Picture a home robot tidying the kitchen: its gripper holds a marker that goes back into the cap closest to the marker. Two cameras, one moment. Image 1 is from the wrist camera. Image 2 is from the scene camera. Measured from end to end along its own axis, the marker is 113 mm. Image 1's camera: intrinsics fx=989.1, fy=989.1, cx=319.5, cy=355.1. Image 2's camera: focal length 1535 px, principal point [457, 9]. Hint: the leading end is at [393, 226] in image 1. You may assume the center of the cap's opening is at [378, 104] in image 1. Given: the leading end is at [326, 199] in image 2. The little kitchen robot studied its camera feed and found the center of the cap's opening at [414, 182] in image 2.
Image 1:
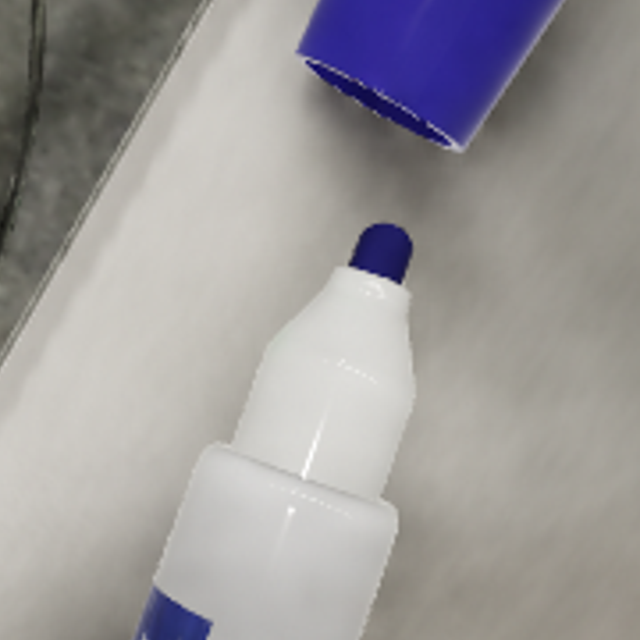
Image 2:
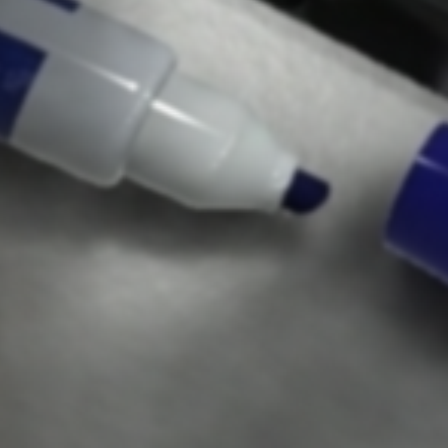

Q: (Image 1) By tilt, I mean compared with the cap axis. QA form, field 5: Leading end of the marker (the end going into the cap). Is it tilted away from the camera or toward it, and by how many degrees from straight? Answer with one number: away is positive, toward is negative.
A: 13°

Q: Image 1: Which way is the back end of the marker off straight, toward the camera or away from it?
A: Toward the camera, by 13°.

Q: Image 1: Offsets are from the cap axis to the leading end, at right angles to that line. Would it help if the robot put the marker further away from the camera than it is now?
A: No

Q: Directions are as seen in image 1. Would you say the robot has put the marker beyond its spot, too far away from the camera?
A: Yes

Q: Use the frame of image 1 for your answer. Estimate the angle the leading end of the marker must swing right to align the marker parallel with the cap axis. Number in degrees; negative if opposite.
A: +9

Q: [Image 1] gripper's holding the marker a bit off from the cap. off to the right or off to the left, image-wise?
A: to the right

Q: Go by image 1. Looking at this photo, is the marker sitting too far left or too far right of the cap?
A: It's sitting too far right.
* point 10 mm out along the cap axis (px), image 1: [317, 215]
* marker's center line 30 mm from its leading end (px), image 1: [270, 571]
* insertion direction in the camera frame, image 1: [0.49, -0.86, -0.15]
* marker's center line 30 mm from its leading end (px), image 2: [80, 83]
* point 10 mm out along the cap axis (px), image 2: [335, 144]
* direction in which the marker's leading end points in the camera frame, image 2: [0.89, 0.44, 0.10]
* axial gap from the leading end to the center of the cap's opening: 7.8 mm
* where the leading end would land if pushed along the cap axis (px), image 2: [388, 230]
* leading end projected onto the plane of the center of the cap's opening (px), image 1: [440, 142]
